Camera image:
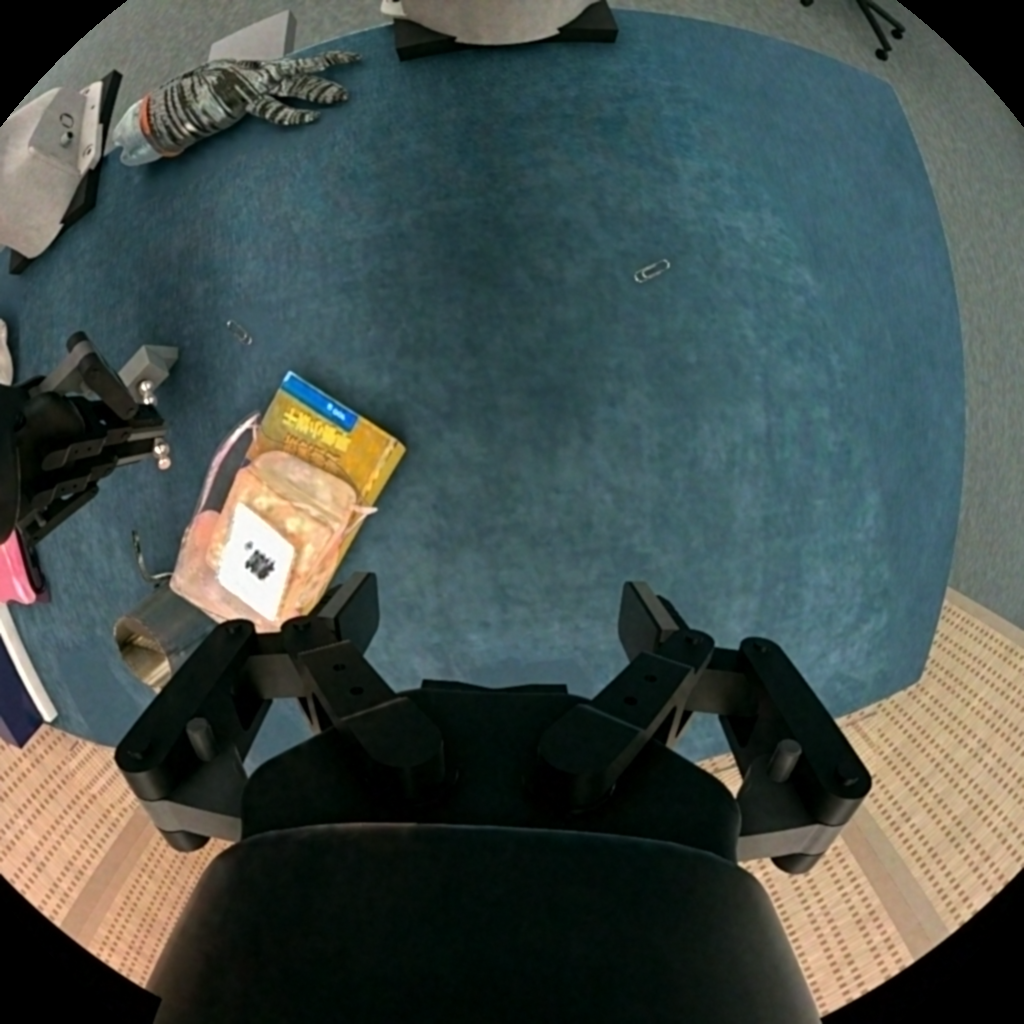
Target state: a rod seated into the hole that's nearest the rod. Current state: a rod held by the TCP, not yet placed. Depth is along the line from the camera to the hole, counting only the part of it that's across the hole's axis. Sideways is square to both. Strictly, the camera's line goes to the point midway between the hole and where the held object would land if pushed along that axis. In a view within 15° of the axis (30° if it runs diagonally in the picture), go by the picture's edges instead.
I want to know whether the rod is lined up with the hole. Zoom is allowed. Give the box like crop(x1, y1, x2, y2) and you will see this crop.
crop(90, 340, 190, 440)
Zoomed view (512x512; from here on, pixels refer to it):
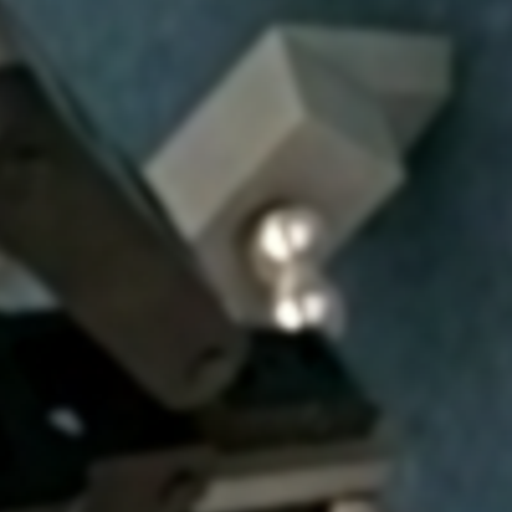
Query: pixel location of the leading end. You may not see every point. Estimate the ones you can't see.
[288, 238]
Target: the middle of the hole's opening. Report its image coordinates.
[268, 235]
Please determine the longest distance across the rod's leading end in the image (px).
77
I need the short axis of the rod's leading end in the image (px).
61
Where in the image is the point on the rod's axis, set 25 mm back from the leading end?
[311, 350]
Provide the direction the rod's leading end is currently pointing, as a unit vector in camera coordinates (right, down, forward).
[-0.60, -0.76, 0.23]
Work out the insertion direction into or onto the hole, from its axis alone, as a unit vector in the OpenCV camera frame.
[-0.62, -0.78, 0.10]
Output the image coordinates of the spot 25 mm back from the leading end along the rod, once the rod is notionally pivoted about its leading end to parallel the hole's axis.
[328, 358]
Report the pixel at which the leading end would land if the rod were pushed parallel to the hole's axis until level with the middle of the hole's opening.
[279, 209]
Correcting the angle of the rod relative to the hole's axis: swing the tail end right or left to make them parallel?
Right
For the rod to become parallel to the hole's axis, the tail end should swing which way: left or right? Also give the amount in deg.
5 deg right
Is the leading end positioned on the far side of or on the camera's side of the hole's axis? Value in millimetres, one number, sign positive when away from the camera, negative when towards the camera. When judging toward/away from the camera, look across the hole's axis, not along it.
-4
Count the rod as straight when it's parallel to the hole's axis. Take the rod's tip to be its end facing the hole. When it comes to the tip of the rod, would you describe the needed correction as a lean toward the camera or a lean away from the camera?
Toward
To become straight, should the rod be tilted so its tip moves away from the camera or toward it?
It should be tilted so its tip moves toward the camera.
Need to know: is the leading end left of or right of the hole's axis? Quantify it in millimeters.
3 mm right
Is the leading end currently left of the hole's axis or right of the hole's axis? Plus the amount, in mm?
3 mm right
